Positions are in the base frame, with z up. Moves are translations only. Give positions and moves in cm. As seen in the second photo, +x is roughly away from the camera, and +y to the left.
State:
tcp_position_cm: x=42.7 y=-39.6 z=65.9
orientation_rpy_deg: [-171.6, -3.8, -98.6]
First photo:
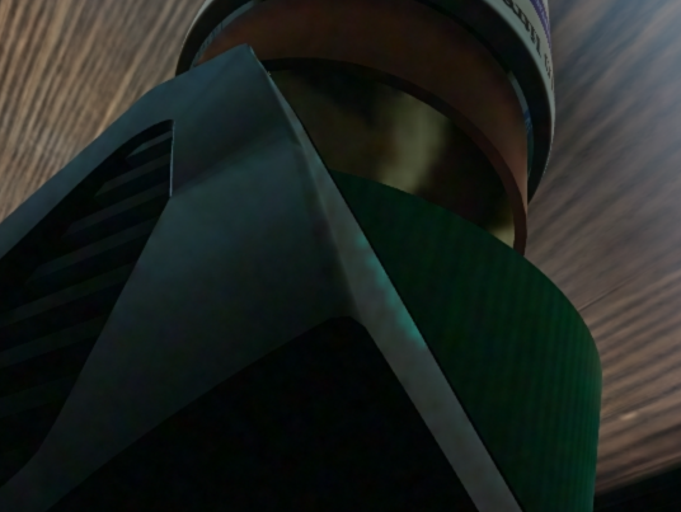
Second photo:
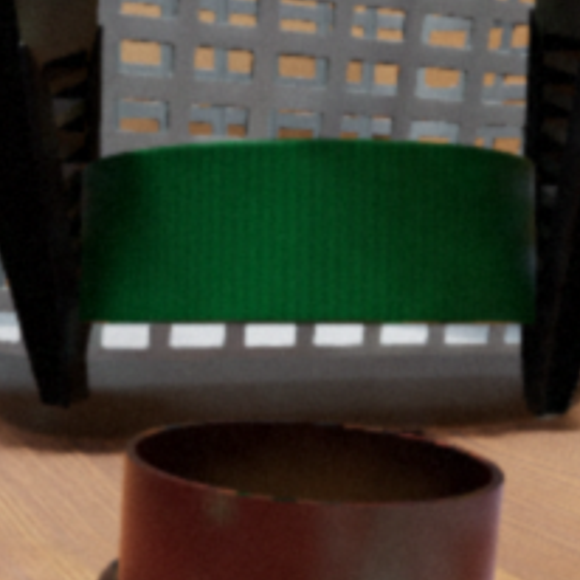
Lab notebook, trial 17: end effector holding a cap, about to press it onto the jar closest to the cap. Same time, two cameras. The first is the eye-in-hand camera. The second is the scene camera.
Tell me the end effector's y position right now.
-39.6
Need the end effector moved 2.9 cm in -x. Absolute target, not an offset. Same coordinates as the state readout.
x=39.8 y=-39.6 z=65.9
